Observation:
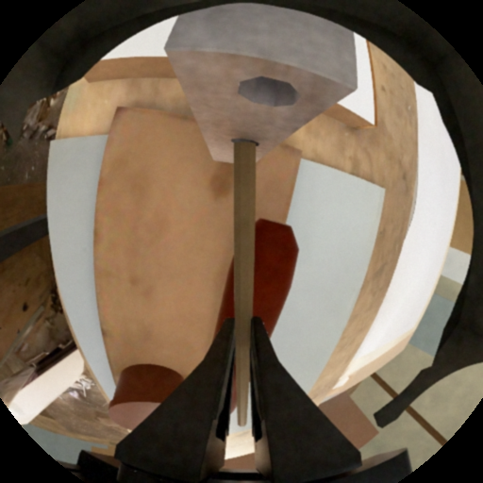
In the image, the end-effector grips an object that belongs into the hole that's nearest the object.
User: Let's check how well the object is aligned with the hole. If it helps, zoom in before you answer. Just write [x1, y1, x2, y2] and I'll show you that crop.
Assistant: [190, 100, 290, 200]
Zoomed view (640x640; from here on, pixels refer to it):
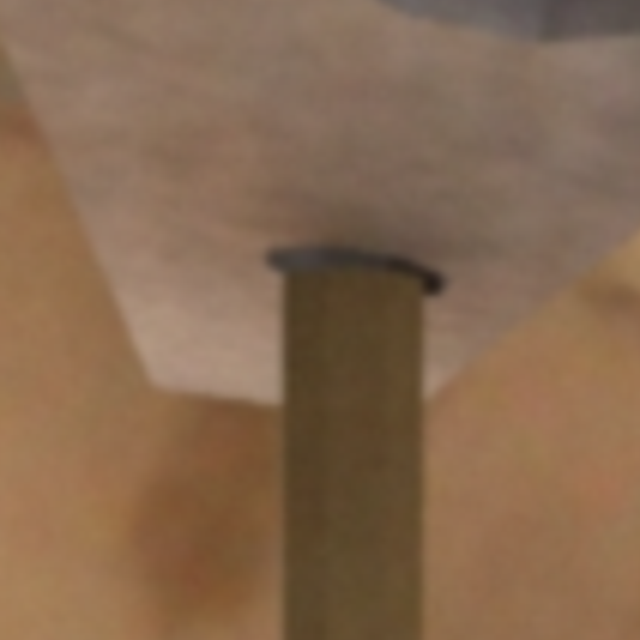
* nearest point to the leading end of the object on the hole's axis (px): (350, 306)
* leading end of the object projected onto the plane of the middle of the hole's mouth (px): (357, 246)
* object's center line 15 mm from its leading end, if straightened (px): (314, 515)
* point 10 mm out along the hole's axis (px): (333, 412)
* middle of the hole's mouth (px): (356, 272)
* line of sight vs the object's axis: 78°
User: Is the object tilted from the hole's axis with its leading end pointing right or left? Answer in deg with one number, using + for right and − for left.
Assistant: -9
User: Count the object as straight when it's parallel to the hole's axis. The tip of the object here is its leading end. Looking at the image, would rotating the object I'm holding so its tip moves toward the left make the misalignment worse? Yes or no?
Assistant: Yes
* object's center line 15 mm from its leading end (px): (350, 518)
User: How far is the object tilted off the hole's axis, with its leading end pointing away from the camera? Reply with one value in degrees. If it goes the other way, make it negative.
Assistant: -1
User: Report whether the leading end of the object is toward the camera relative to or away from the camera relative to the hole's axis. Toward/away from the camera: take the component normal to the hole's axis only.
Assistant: toward
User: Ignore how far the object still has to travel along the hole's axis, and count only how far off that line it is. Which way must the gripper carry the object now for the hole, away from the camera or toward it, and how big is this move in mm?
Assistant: Away from the camera, 7 mm.
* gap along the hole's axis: 2 mm
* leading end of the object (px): (351, 283)
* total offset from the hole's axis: 7 mm
